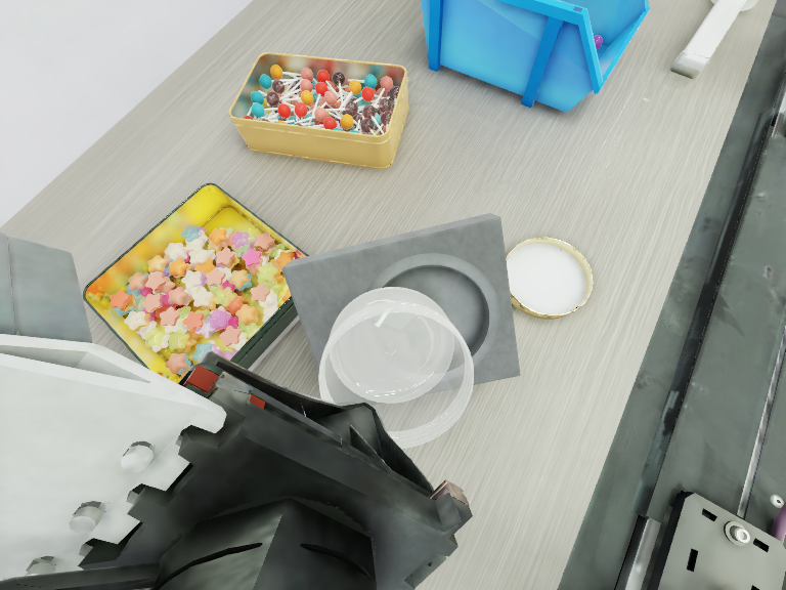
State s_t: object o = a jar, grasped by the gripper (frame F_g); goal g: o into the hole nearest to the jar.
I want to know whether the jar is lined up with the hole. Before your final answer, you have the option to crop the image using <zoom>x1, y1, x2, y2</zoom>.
<zoom>200, 130, 560, 490</zoom>
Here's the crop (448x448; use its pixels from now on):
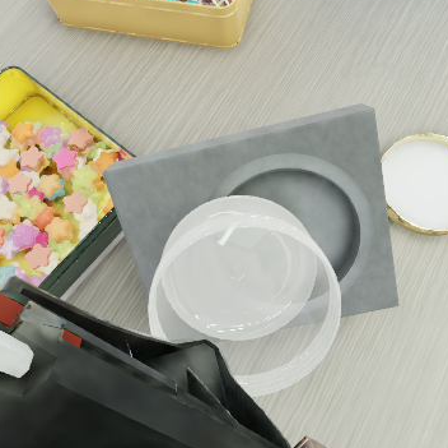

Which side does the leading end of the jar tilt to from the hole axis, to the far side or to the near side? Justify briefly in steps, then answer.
Leading end at (238, 265)
50 mm back along its center line: (245, 314)
If it were straight, that would be at (238, 321)
The difference has a component of 6.1 px to the near side
At about 2.0 px/mm, that's 6.1 / 2.0 = 3.0 mm
Its back end leans asin(3.0 / 50) = 3° that way, so its leading end points to the far side
Answer: far side

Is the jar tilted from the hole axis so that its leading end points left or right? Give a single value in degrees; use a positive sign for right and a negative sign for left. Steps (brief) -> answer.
Leading end at (238, 265)
50 mm back along its center line: (245, 314)
If it were straight, that would be at (238, 321)
The difference has a component of 8.1 px right
At about 2.34 px/mm, that's 8.1 / 2.34 = 3.5 mm
Its back end leans asin(3.5 / 50) = 4° that way, so its leading end points left
Answer: -4

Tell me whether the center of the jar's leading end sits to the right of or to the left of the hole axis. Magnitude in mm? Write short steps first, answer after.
Leading end at (238, 265), hole at (285, 240)
Gap along the axis ≈ 9.7 mm
Pushed straight in, it lands at (238, 257)
Its miss has a component of 49.1 px left
Scale that way ≈ 1.79 px/mm
Offset = 49.1 / 1.79 = 27.4 mm
Answer: 27.4 mm left

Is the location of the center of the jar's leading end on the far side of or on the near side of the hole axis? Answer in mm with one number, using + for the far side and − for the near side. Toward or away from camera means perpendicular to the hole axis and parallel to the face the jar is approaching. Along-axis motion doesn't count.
7.0

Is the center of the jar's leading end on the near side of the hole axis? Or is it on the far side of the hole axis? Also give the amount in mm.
7.0 mm to the far side
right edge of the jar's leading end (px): (308, 255)
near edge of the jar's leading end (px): (228, 198)
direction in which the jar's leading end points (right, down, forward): [-0.07, -0.27, 0.96]
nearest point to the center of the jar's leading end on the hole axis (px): (287, 248)
